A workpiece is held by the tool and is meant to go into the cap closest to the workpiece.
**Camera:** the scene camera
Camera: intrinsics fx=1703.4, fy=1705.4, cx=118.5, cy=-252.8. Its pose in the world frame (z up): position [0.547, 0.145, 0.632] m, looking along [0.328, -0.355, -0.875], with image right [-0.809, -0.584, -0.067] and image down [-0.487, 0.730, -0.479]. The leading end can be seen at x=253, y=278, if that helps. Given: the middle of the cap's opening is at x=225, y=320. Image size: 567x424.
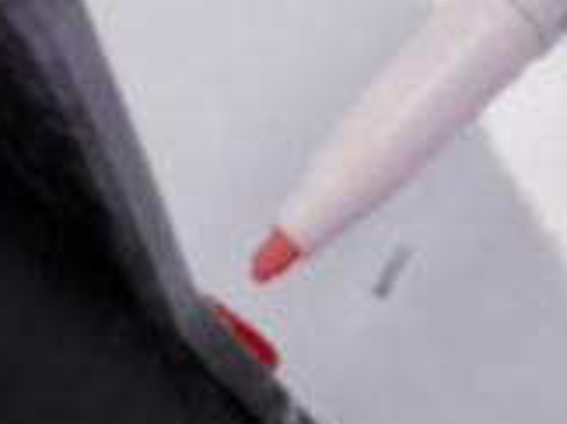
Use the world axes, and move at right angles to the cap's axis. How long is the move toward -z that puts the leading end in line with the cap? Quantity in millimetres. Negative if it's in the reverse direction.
-8
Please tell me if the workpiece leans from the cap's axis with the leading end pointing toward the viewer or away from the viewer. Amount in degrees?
1.9° toward
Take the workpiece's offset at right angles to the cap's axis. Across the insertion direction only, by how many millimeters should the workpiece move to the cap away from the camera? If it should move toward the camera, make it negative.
-8 mm
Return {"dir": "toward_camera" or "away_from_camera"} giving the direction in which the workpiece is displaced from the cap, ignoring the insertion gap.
{"dir": "away_from_camera"}
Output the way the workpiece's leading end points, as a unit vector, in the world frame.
[0.16, 0.98, 0.07]
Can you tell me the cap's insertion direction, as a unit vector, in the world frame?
[0.00, 1.00, 0.02]
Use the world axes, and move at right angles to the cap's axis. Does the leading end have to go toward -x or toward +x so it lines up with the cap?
-x
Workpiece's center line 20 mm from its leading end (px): x=408, y=115
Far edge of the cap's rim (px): x=220, y=327
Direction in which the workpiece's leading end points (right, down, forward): [-0.71, 0.61, -0.35]
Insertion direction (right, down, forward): [-0.58, 0.72, -0.37]
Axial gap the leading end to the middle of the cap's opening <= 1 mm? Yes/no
No
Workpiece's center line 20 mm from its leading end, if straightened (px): x=379, y=88
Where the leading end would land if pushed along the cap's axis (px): x=217, y=333
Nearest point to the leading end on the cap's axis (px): x=262, y=263
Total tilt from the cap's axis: 9.9°
